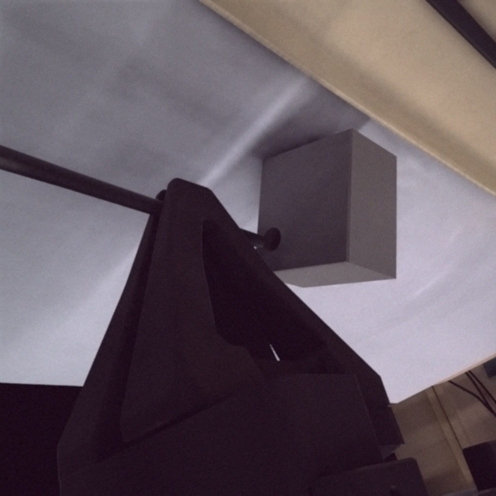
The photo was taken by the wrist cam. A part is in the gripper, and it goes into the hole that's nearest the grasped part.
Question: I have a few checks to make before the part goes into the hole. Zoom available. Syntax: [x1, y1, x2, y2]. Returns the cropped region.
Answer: [230, 190, 330, 290]
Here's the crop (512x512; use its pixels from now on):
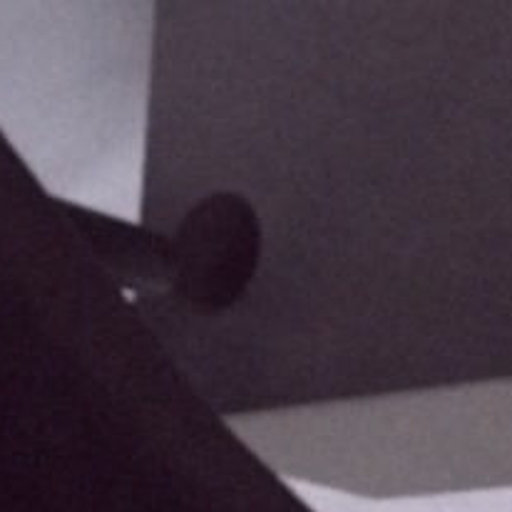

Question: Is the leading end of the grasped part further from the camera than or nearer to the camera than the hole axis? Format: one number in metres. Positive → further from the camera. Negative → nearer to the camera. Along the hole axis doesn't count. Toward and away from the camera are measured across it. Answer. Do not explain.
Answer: 0.002

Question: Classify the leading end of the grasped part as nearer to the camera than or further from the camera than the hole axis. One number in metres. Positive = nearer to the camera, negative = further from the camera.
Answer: -0.002

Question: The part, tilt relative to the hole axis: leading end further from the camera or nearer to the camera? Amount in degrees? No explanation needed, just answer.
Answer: Further, 1°

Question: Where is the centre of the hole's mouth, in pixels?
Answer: x=213, y=254

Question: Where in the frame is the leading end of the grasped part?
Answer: x=162, y=267

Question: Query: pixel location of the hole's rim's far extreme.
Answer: x=172, y=240

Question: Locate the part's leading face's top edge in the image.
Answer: x=173, y=235

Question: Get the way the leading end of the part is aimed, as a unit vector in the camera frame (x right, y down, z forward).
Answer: [0.72, 0.22, 0.66]

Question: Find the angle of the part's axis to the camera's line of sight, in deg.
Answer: 48°

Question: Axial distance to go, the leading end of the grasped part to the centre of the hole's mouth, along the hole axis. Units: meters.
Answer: 0.002 m

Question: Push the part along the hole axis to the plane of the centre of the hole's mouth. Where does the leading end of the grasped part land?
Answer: x=189, y=275
